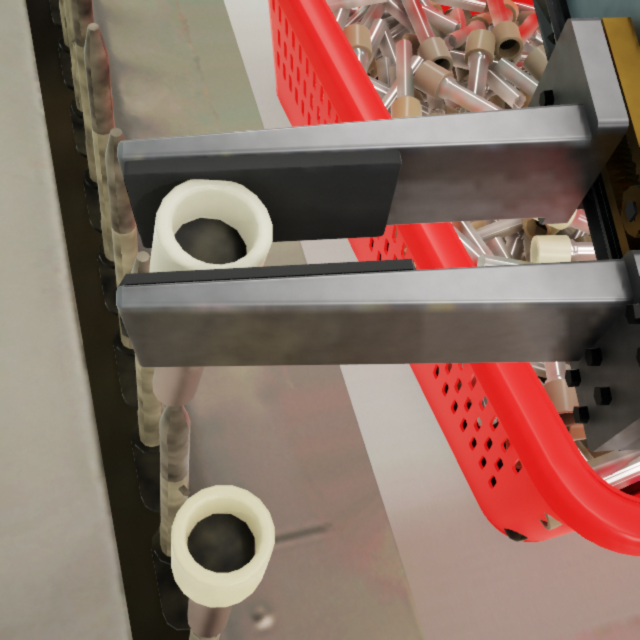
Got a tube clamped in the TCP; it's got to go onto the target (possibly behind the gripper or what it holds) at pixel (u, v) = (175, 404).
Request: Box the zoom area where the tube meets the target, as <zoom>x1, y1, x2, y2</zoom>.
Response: <zoom>130, 320, 230, 420</zoom>
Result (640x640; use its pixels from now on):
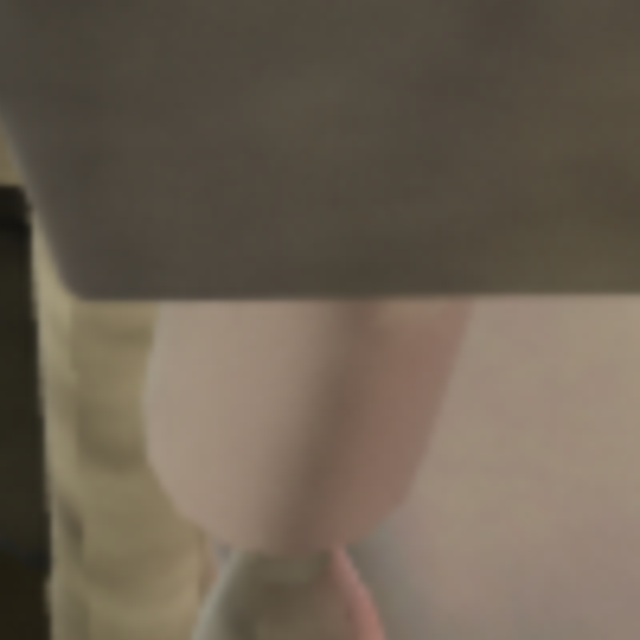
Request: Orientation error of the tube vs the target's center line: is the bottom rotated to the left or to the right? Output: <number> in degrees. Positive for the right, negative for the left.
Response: -4.7
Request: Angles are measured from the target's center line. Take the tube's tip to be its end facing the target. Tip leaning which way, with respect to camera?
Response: Away from the camera.
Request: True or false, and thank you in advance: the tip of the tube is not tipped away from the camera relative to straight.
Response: False
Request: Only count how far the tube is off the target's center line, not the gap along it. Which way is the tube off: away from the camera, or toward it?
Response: away
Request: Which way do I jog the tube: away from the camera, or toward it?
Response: toward
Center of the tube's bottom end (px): (286, 422)
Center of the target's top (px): (288, 543)
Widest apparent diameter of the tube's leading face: 287 px
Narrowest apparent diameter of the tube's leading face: 263 px
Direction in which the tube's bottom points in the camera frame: [-0.24, 0.41, 0.88]
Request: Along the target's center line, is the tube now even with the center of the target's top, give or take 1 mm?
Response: No
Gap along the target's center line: 9 mm
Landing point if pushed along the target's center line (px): (285, 511)
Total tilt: 7.4 degrees
